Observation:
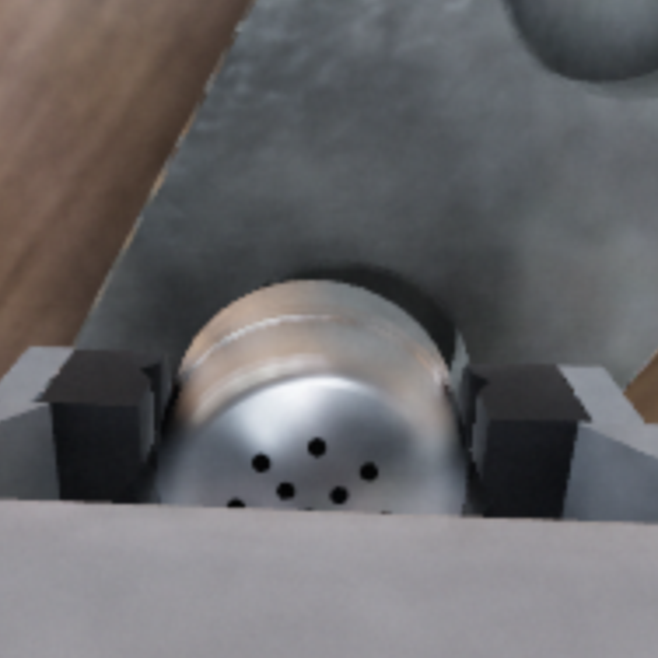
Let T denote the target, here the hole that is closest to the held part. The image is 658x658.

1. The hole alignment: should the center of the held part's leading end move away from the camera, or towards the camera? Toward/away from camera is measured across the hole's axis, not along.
Away
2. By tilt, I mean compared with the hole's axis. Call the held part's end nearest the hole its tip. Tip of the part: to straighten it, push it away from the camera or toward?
Toward
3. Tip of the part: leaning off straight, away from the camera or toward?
Away
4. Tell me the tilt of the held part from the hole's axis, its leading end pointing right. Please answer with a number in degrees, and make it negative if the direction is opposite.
-0.6
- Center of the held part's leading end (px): (312,417)
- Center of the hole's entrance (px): (340,383)
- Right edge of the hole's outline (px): (468,386)
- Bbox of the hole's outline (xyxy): [213, 260, 468, 490]
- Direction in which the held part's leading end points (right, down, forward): [0.02, -0.43, 0.90]
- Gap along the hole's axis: 0.014 m
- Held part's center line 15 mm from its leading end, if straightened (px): (309,486)
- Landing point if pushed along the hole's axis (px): (315,365)
